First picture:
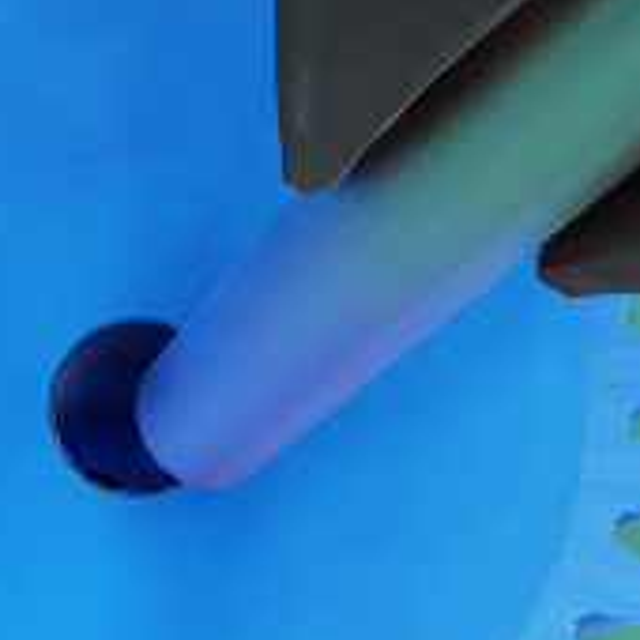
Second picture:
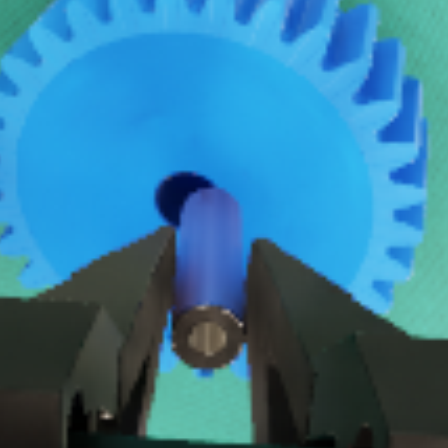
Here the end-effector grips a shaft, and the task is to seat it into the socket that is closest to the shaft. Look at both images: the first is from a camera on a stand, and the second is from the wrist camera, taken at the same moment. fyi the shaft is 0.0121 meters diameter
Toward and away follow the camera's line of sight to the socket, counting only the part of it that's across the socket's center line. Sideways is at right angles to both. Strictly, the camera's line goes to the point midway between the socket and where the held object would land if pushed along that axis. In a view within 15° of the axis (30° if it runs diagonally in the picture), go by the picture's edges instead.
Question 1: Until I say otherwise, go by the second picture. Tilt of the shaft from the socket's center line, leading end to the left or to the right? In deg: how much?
left, 7 deg
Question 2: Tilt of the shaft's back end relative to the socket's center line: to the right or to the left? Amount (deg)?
right, 7 deg
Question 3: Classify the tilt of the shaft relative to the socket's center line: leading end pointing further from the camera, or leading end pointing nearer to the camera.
further
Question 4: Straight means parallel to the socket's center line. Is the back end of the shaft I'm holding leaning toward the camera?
Yes.
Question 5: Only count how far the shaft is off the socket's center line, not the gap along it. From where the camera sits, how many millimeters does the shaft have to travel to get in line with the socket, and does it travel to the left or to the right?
5.2 mm, to the left
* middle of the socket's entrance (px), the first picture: [136, 407]
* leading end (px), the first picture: [203, 418]
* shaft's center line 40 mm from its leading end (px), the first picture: [575, 51]
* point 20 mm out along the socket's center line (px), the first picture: [180, 310]
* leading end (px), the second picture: [211, 214]
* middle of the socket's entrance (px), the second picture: [188, 203]
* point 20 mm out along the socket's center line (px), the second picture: [166, 256]
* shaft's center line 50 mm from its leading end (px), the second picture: [207, 329]
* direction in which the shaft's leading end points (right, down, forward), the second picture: [0.05, -0.45, 0.89]
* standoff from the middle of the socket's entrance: 3.0 mm
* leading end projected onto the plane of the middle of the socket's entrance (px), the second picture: [214, 206]
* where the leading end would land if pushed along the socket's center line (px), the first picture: [196, 429]
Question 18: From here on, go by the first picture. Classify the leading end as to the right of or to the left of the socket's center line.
right
